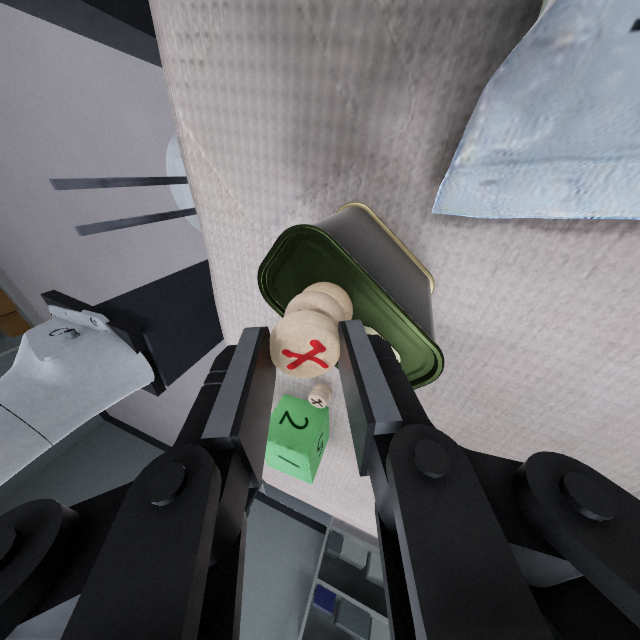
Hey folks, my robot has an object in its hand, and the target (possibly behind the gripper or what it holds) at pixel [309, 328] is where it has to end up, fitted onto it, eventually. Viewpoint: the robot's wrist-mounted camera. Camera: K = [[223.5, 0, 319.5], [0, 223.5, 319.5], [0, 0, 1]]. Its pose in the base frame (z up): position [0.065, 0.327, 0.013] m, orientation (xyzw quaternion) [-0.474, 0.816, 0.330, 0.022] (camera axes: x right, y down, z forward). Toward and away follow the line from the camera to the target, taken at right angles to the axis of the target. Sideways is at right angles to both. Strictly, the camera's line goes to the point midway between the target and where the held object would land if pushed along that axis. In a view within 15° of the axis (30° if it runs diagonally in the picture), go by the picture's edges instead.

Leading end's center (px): (305, 336)
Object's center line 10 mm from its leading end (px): (305, 355)
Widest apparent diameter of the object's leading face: 65 px
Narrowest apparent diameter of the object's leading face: 51 px
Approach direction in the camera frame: [0.35, -0.52, 0.78]
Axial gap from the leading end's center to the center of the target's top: 5.6 mm
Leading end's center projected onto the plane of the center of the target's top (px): (311, 328)
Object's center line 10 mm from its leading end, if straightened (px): (293, 353)

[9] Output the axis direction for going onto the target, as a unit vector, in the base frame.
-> [0.00, 0.00, -1.00]

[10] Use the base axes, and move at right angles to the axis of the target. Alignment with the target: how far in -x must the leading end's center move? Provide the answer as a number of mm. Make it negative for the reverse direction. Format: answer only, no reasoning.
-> -0.2

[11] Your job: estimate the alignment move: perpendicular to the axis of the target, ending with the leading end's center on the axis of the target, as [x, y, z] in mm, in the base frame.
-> [0.2, 0.6, 0.0]

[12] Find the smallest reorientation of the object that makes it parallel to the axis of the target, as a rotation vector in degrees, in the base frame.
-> [-20, 15, 0]

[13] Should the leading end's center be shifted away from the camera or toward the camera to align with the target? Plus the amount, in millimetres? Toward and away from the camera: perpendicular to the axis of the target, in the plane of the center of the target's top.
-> Away, 0.5 mm

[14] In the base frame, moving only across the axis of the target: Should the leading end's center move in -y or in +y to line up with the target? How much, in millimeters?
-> +y, 0.6 mm
